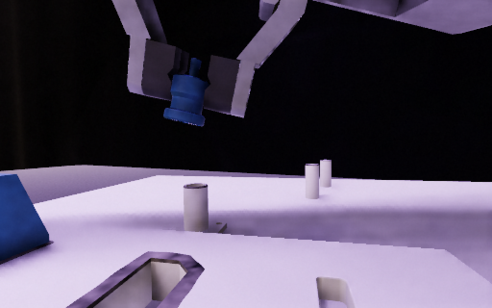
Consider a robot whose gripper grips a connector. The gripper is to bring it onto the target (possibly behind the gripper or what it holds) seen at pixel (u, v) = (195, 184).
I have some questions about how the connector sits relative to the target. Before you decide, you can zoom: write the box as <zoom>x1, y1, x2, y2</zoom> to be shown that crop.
<zoom>90, 30, 270, 210</zoom>
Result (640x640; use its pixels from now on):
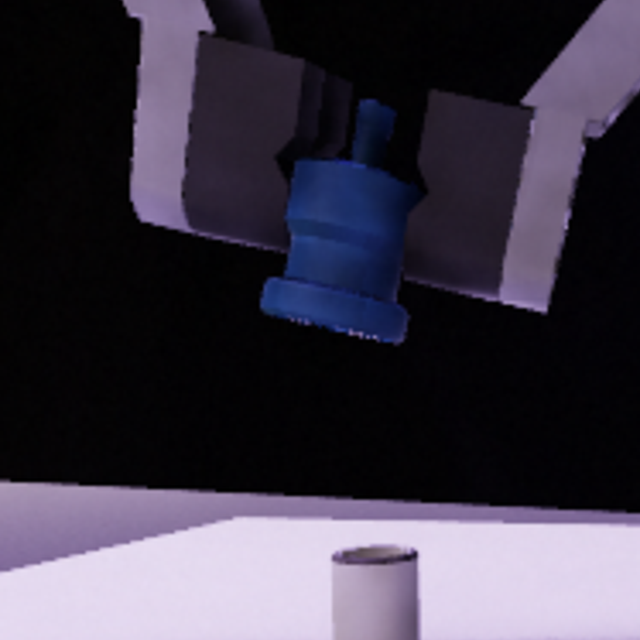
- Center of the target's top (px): (375, 551)
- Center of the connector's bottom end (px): (332, 328)
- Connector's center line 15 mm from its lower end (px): (364, 175)
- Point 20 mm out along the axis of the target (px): (371, 342)
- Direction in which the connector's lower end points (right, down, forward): [-0.22, 0.98, 0.05]
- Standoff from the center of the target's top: 21.5 mm
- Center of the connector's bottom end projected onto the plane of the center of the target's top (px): (337, 548)
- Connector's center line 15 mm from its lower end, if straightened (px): (329, 172)
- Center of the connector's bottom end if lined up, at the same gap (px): (371, 326)
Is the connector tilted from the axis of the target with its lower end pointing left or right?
Left
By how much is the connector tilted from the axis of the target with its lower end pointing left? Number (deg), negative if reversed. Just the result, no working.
13
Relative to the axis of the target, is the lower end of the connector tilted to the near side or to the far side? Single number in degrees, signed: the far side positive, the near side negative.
3
